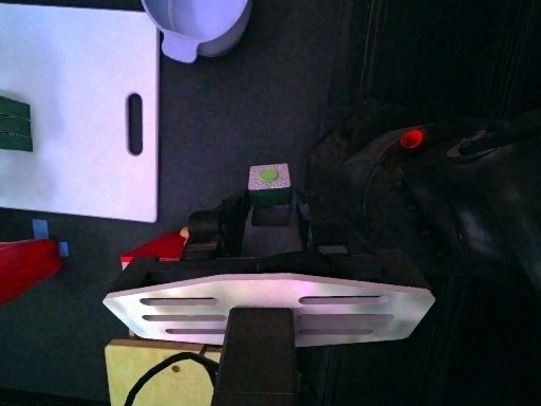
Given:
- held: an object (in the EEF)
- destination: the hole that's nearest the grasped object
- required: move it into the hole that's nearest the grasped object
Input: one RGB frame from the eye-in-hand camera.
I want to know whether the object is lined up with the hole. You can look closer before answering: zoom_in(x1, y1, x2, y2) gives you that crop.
zoom_in(210, 140, 320, 250)
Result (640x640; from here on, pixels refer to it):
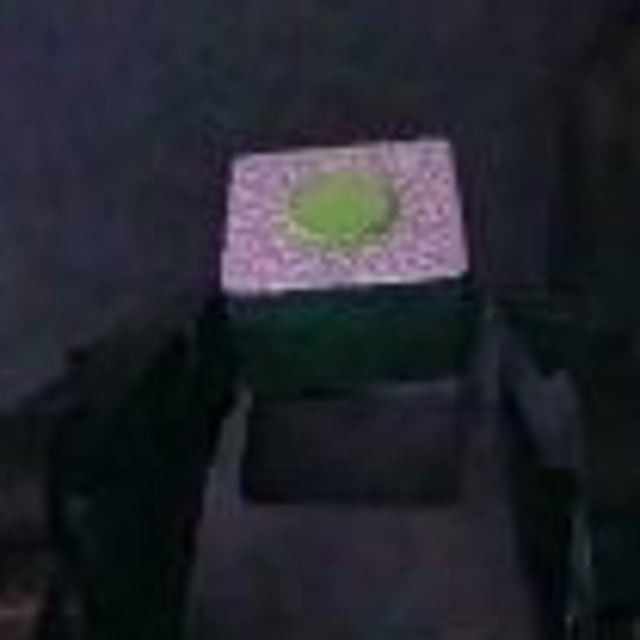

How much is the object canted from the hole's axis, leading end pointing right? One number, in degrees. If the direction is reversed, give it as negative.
3

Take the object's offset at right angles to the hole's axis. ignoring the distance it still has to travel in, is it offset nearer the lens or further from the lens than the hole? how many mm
nearer the lens, 3 mm

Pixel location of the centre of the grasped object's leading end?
(354, 312)

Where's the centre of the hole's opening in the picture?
(354, 422)

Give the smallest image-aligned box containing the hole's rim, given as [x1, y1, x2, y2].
[234, 349, 467, 507]

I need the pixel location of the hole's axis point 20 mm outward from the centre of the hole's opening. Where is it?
(351, 344)

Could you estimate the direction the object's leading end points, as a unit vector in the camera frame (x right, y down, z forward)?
[0.09, 0.73, 0.68]

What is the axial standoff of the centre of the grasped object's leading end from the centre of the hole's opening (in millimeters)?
30 mm

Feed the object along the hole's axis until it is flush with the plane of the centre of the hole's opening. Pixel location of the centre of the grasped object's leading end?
(358, 434)

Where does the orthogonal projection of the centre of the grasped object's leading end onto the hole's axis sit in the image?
(349, 300)

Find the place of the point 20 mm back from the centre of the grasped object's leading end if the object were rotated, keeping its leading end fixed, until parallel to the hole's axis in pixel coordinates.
(350, 215)
